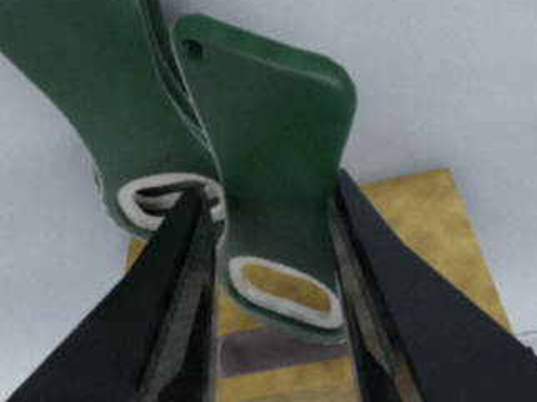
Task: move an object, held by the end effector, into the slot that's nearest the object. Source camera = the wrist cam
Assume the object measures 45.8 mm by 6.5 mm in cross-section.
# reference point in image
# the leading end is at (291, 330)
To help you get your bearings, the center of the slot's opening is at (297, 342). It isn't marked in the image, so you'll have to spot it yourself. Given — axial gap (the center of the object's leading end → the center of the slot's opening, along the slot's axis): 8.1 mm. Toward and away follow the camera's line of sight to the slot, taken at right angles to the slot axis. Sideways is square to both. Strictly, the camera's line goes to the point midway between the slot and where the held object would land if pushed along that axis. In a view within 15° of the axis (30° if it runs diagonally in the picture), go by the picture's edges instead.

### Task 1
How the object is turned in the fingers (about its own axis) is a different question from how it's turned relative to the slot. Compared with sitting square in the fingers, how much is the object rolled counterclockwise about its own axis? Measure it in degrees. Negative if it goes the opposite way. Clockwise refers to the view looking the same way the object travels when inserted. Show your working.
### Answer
Across its leading end, its midline runs from (269, 322) to (314, 338)
Square in the fingers, that would run from (267, 332) to (315, 327)
So it's rolled about 25° clockwise
Answer: -25

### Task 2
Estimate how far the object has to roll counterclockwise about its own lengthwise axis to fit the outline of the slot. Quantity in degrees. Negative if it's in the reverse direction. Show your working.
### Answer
Across its leading end, its midline runs from (269, 322) to (314, 338)
Matched to the slot, that would run from (267, 332) to (315, 327)
So it's rolled about 25° clockwise
Answer: 25

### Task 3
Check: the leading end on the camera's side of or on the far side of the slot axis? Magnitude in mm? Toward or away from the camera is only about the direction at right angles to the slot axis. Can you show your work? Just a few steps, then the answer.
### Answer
Leading end at (291, 330), slot at (297, 342)
Gap along the axis ≈ 8.1 mm
Pushed straight in, it lands at (297, 340)
Its miss has a component of 1.8 px away from the camera
Scale that way ≈ 3.15 px/mm
Offset = 1.8 / 3.15 = 0.6 mm
Answer: Far side, 0.6 mm

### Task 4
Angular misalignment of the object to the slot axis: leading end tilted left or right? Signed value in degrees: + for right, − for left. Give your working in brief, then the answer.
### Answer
Leading end at (291, 330)
50 mm back along its center line: (277, 230)
If it were straight, that would be at (244, 249)
The difference has a component of 38.2 px right
At about 4.19 px/mm, that's 38.2 / 4.19 = 9.1 mm
Its tail end leans asin(9.1 / 50) = 10° that way, so its leading end points left
Answer: -10

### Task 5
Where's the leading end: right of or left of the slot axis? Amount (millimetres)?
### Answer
Right, 0.4 mm
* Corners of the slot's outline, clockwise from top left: (220, 337), (373, 308), (381, 348), (219, 377)
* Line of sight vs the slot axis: 24 degrees
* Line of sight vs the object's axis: 27 degrees
